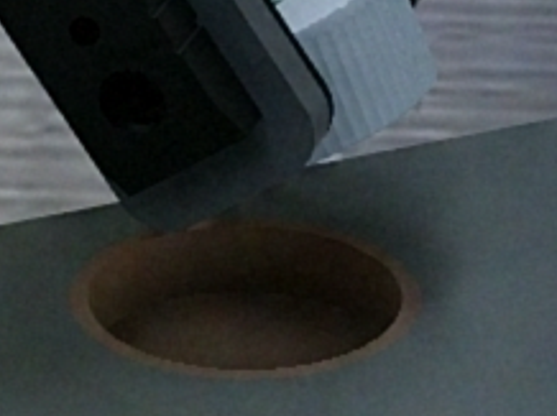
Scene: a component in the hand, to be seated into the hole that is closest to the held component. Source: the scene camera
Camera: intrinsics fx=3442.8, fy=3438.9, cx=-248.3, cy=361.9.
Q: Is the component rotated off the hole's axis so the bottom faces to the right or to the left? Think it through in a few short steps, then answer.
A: Bottom at (290, 124)
10 mm back along its center line: (255, 34)
If it were straight, that would be at (291, 32)
The difference has a component of 35.8 px to the left
At about 10.16 px/mm, that's 35.8 / 10.16 = 3.5 mm
Its rear end leans asin(3.5 / 10) = 20° that way, so its bottom points to the right
Final answer: right
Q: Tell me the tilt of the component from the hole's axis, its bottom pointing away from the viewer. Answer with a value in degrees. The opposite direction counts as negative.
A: -7
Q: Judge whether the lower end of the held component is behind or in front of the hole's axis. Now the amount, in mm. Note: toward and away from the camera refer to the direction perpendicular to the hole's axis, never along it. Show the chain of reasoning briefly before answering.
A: Bottom at (290, 124), hole at (243, 295)
Gap along the axis ≈ 16.5 mm
Pushed straight in, it lands at (287, 270)
Its miss has a component of 25.5 px away from the viewer
Scale that way ≈ 4.48 px/mm
Offset = 25.5 / 4.48 = 5.7 mm
Final answer: behind, 5.7 mm
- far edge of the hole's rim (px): (245, 225)
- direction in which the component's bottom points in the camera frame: [0.39, 0.87, 0.30]
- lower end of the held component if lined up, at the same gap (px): (245, 148)
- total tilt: 22°
